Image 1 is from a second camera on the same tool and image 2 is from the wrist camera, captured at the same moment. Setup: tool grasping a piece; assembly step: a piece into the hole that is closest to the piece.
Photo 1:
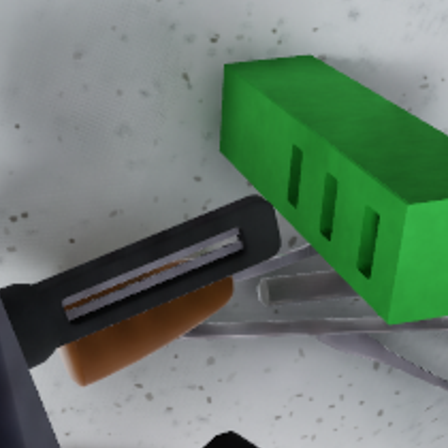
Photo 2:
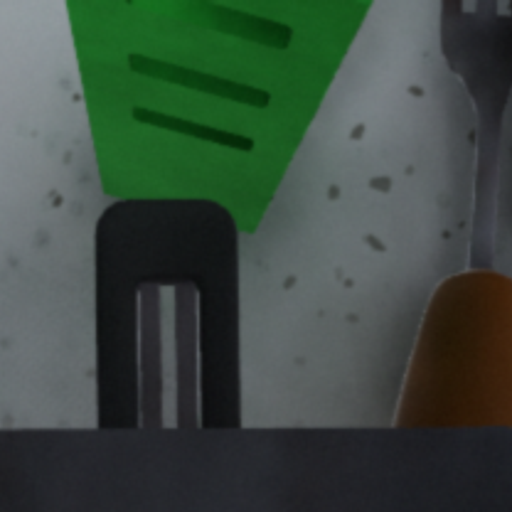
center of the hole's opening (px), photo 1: (328, 206)
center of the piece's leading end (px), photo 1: (274, 221)
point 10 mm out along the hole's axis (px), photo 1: (289, 212)
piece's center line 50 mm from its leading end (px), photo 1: (76, 303)
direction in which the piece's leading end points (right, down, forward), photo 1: [0.93, -0.37, 0.08]
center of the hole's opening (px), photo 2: (199, 81)
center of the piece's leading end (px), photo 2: (166, 203)
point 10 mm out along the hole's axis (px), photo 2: (179, 165)
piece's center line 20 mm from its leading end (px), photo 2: (169, 379)
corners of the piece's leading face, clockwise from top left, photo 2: (101, 196), (229, 195), (228, 209), (106, 210)
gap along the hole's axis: 15 mm
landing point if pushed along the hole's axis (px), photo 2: (198, 68)
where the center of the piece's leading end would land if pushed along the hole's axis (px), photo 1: (336, 212)
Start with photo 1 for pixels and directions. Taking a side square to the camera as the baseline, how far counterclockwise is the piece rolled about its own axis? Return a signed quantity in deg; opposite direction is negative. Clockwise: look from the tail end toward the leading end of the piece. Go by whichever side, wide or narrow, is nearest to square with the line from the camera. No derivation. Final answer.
-33
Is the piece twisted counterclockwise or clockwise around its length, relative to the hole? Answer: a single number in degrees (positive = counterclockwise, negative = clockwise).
4
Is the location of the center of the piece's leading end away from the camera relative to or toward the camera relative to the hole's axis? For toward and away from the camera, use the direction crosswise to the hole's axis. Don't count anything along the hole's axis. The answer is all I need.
toward
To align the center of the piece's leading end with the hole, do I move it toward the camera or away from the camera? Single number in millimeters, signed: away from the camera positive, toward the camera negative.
3
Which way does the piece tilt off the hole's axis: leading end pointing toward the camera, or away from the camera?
toward
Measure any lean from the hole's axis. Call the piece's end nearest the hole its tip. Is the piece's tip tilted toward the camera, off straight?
Yes.
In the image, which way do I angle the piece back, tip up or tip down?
Tip down
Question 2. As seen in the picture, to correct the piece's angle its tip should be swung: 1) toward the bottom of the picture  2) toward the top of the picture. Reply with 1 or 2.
1
